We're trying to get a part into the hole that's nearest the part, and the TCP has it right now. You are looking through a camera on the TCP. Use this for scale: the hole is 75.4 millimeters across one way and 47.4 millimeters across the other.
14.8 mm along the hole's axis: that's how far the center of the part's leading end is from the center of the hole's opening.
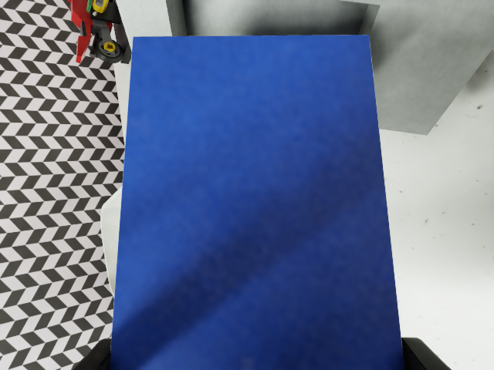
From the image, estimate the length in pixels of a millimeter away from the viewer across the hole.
2.1
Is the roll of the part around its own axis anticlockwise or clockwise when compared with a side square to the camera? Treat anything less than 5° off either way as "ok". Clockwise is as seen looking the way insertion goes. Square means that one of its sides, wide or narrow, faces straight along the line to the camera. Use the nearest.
ok
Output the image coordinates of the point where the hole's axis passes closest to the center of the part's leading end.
(258,76)
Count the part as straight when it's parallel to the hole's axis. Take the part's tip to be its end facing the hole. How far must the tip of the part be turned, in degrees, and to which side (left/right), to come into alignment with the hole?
12 degrees, right
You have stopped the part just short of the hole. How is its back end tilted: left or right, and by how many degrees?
Right, 12°
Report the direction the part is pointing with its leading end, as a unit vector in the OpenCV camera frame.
[-0.01, -0.98, 0.22]
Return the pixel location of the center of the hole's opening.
(264,51)
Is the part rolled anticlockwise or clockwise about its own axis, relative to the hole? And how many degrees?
0°
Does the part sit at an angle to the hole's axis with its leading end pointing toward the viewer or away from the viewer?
toward
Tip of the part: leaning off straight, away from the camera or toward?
Toward
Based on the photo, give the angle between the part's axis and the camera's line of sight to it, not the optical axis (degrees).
59
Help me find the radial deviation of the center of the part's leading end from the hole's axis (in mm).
3.3
